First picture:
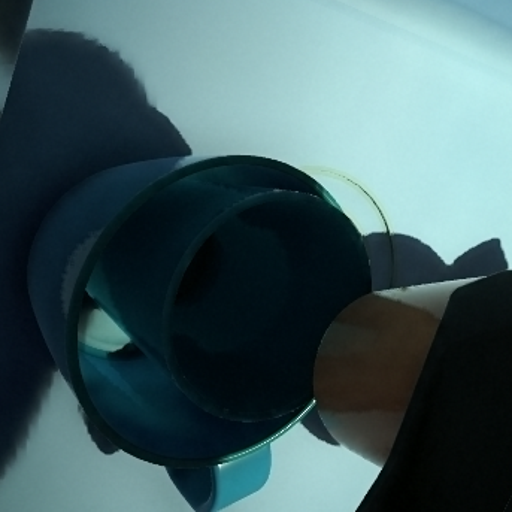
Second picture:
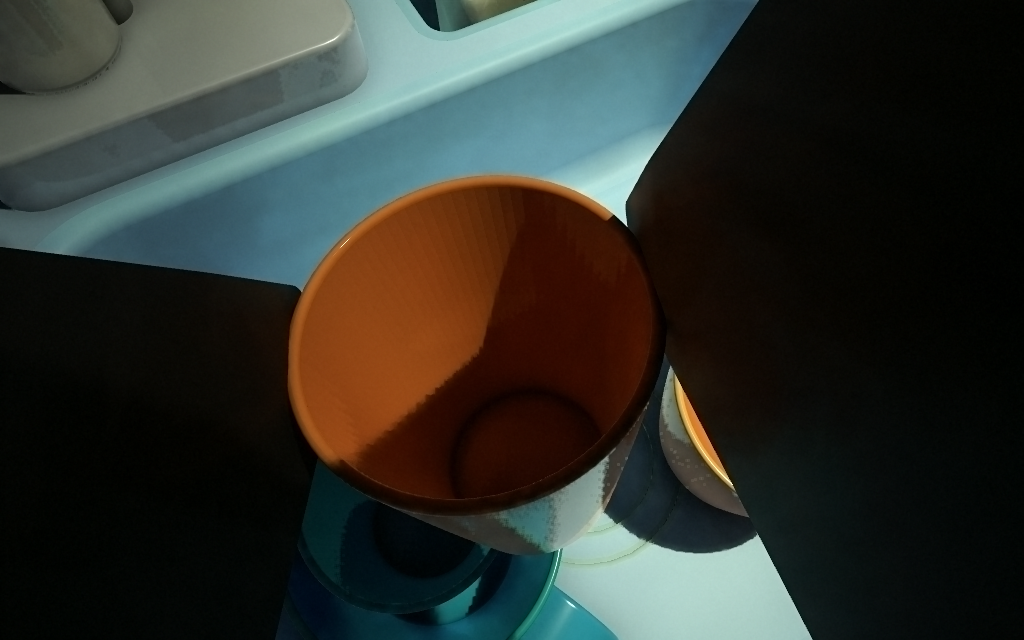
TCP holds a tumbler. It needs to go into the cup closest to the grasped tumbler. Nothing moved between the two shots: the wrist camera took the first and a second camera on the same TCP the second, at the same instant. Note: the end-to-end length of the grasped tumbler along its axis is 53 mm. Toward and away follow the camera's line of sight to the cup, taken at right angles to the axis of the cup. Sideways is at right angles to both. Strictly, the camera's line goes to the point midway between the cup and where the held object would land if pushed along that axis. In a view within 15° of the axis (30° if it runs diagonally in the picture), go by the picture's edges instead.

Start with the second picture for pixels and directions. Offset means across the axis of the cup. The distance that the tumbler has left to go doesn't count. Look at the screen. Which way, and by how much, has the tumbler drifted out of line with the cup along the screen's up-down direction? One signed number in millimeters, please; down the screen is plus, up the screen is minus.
-3.4 mm

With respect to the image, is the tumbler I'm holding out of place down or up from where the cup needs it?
up

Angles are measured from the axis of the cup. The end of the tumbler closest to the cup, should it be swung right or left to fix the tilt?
It should be swung left.

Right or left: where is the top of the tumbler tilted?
left

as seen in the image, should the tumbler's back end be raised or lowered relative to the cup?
it should be lowered.

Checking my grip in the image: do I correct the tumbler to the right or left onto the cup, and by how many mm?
Left, 22.9 mm

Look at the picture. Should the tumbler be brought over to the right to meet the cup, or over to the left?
left

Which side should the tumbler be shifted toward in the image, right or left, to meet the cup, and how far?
Left, 22.9 mm
